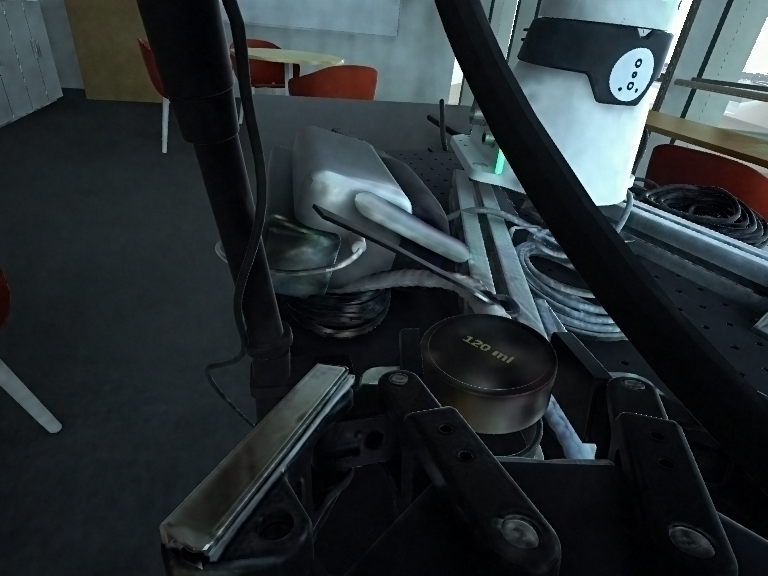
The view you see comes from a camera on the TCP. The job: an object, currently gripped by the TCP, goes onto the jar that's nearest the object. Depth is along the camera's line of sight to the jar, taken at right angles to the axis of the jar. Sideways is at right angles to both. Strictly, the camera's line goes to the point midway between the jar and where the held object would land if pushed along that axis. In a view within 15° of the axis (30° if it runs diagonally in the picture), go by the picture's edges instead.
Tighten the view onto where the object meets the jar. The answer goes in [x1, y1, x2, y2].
[380, 260, 620, 500]
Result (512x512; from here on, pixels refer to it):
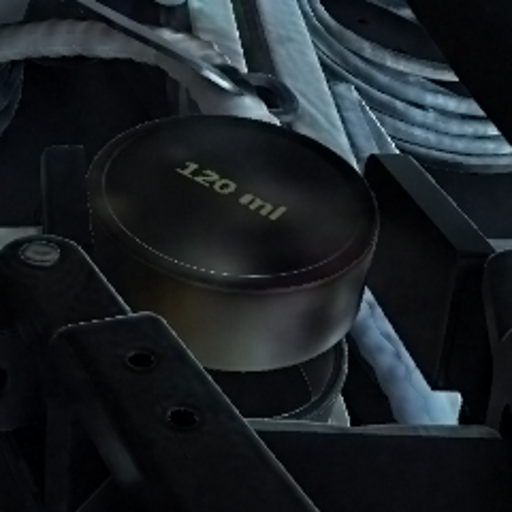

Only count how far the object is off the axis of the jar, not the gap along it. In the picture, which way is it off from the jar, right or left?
left

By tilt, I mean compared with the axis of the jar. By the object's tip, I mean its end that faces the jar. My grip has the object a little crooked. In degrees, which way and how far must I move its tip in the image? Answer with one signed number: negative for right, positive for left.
5°

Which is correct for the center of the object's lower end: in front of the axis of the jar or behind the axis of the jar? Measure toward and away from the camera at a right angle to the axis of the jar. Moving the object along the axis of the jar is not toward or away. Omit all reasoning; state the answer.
in front

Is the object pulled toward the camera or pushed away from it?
pulled
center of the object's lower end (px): [218, 266]
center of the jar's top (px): [223, 321]
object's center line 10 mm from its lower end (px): [225, 220]
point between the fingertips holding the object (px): [218, 194]
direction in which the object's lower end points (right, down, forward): [-0.01, 0.88, 0.47]
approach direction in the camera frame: [-0.09, 0.85, 0.51]
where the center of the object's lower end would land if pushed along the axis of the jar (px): [201, 327]
